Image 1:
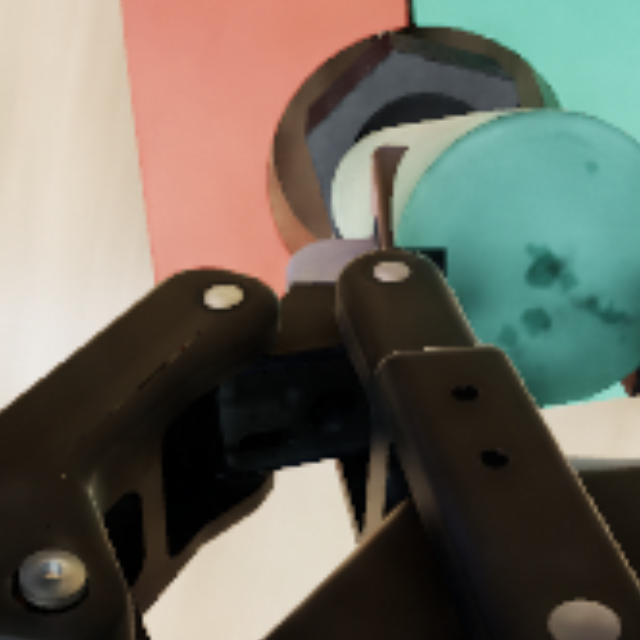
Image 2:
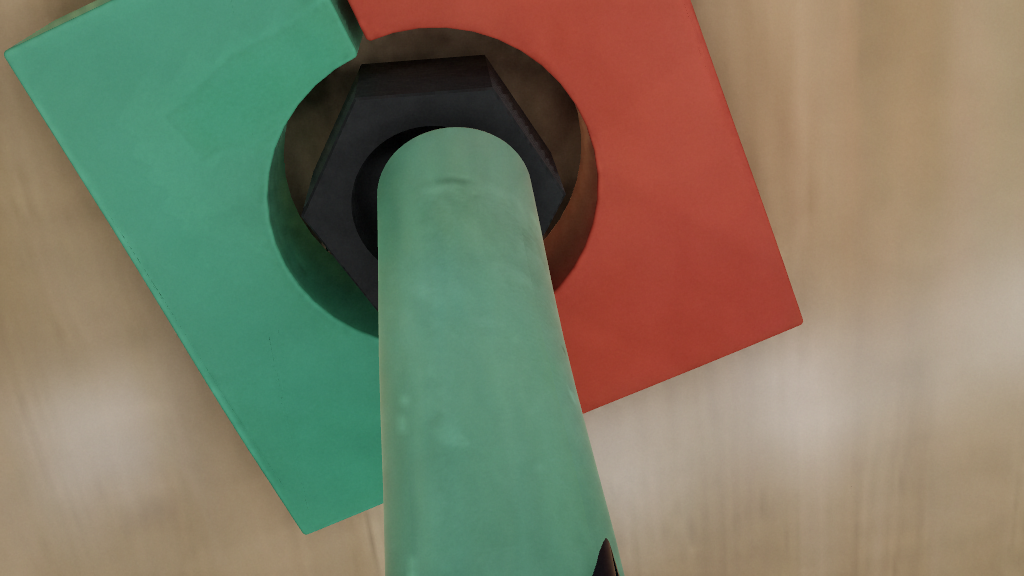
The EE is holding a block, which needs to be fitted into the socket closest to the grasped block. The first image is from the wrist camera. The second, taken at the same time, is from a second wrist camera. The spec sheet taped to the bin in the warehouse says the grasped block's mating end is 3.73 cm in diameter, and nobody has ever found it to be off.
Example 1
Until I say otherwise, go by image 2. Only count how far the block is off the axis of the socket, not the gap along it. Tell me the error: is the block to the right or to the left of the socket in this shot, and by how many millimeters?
To the right, 5.2 millimeters

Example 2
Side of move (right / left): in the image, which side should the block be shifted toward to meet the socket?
Left

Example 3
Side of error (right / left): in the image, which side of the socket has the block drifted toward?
Right

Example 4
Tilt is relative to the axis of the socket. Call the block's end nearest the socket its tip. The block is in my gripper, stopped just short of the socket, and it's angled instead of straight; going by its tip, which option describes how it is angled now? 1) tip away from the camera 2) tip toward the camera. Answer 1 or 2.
2

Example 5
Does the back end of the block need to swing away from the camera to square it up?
No

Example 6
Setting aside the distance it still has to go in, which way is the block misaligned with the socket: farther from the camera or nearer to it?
Nearer
